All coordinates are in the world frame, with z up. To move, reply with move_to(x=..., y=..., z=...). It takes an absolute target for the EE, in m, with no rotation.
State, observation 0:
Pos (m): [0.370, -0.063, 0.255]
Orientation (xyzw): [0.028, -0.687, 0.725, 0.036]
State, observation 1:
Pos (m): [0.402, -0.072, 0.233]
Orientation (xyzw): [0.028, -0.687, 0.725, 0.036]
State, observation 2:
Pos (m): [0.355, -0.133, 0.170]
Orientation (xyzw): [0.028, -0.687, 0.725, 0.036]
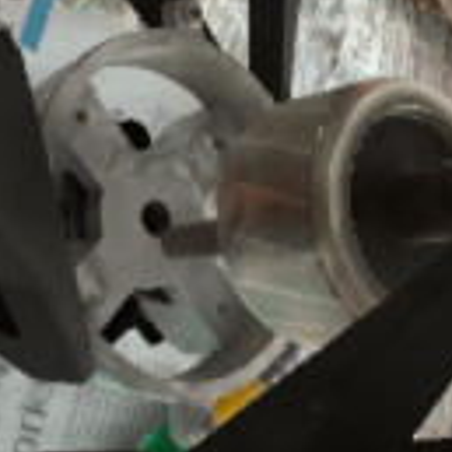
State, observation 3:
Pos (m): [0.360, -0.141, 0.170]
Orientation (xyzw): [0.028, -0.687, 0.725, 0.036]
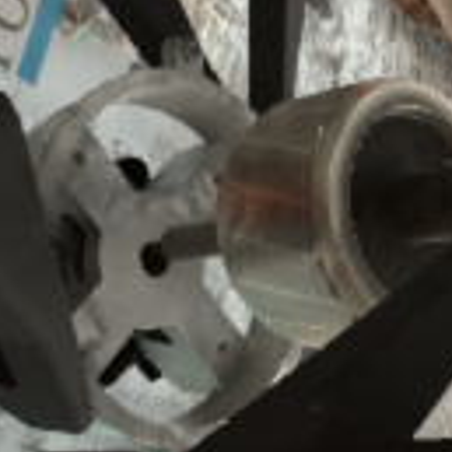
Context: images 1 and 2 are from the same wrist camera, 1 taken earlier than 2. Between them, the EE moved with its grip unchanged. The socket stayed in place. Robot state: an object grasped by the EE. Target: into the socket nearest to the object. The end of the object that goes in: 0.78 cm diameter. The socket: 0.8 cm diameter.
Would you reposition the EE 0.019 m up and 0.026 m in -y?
move_to(x=0.360, y=-0.167, z=0.189)
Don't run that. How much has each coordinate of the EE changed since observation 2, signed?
[0.005, -0.008, 0.000]
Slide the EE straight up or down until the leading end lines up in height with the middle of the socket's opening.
move_to(x=0.360, y=-0.141, z=0.158)
